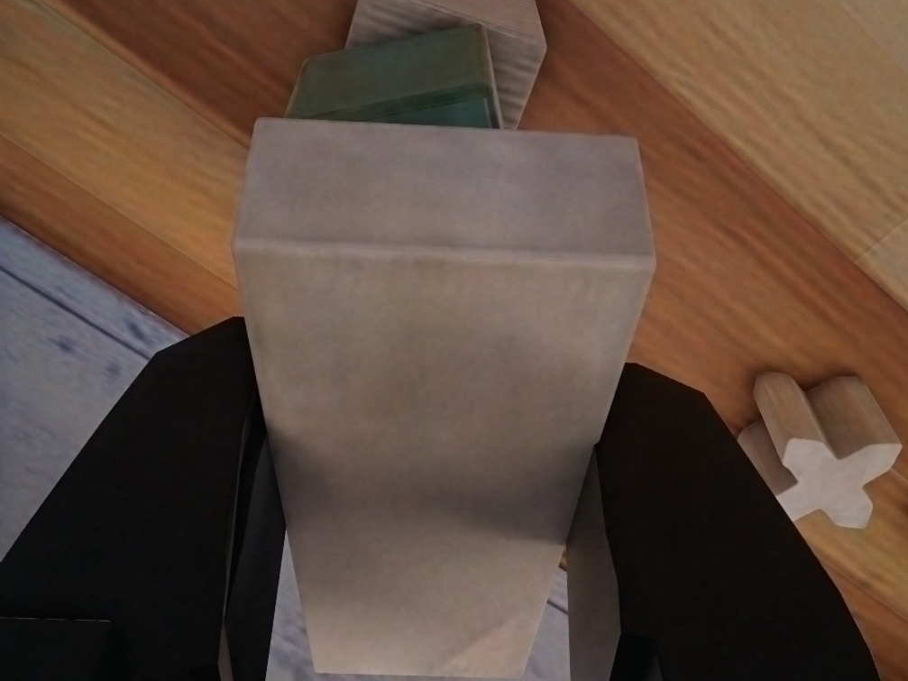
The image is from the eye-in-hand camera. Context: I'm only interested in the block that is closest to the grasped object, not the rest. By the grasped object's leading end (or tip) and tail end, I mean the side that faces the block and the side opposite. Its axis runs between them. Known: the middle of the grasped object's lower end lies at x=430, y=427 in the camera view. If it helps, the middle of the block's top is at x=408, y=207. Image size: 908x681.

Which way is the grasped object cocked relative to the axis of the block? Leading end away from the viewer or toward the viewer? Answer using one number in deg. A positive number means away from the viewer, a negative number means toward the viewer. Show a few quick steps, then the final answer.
If it were straight, the grasped object would be seen about 39° from end-on
It's seen about 58° from end-on
Its tail end leans 58 - 39 = 19° away from the viewer, so its leading end points toward the viewer
Answer: -19
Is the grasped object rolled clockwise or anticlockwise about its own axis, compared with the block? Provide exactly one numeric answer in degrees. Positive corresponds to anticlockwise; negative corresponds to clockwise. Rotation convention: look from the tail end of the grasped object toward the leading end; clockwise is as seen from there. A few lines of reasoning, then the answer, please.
Across its leading end, its midline runs from x=300, y=422 to x=559, y=432
Matched to the block, that would run from x=306, y=440 to x=560, y=414
So it's rolled about 15° clockwise
Answer: -15
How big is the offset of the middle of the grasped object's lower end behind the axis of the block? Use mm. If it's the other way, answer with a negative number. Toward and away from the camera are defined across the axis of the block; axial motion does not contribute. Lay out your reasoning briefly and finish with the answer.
Leading end at x=430, y=427, block at x=408, y=207
Gap along the axis ≈ 35.3 mm
Pushed straight on, it lands at x=434, y=272
Its miss has a component of 62.9 px away from the viewer
Scale that way ≈ 6.27 px/mm
Offset = 62.9 / 6.27 = 10.0 mm
Answer: 10.0
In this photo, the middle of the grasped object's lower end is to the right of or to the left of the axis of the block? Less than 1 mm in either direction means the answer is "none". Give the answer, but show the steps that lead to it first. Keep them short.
Leading end at x=430, y=427, block at x=408, y=207
Gap along the axis ≈ 35.3 mm
Pushed straight on, it lands at x=434, y=272
Its miss has a component of 29.8 px to the right
Scale that way ≈ 7.09 px/mm
Offset = 29.8 / 7.09 = 4.2 mm
Answer: Right
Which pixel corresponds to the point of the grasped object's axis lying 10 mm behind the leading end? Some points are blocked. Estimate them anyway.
x=428, y=507
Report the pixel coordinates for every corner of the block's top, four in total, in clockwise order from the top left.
x=272, y=126, x=492, y=81, x=530, y=281, x=334, y=316
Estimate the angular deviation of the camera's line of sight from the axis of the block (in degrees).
26 degrees
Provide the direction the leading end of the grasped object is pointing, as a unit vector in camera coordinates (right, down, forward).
[0.01, -0.80, 0.60]
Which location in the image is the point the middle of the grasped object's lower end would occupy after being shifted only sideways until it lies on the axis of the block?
x=396, y=353
